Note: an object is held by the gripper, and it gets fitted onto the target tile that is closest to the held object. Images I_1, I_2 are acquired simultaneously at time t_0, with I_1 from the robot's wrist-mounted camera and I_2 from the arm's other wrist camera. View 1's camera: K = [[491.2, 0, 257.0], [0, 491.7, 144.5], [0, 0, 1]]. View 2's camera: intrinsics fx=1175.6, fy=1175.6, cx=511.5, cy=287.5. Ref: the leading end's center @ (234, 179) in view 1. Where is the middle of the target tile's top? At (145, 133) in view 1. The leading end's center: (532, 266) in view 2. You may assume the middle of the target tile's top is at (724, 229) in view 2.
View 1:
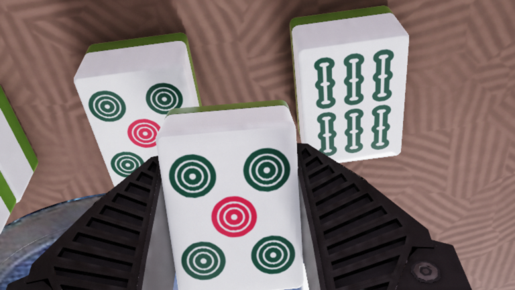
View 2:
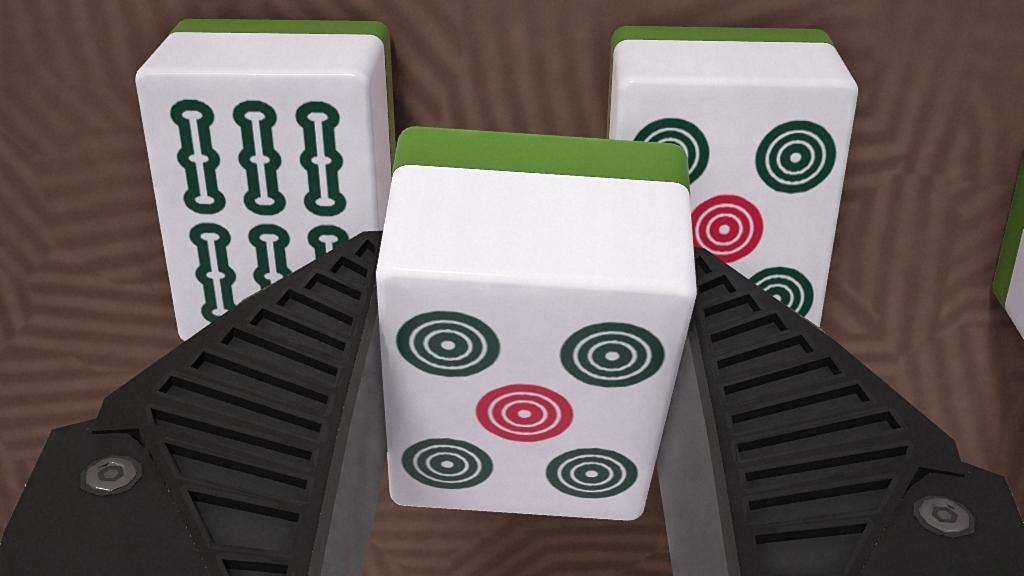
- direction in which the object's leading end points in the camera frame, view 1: [-0.04, -0.33, 0.94]
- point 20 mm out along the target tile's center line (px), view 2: (740, 294)
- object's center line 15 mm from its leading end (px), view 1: (234, 200)
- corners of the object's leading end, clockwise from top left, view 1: (166, 107), (287, 97), (295, 244), (187, 253)
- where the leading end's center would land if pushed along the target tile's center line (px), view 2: (535, 192)
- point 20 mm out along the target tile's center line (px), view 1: (137, 170)
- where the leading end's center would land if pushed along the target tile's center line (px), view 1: (233, 136)
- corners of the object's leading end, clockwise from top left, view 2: (398, 119), (689, 138), (639, 383), (407, 368)
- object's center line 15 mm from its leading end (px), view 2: (528, 351)

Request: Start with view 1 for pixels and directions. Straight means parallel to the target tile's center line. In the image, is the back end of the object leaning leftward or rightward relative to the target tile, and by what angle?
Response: Leftward, 4°

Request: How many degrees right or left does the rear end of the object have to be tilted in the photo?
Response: 4° right.

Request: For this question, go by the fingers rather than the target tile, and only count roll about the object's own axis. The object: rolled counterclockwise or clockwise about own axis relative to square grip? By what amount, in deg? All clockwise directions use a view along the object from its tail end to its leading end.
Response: clockwise, 1°

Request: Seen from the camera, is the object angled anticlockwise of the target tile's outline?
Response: No

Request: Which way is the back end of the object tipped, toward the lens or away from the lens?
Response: Toward the lens

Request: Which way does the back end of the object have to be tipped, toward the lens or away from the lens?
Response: Away from the lens
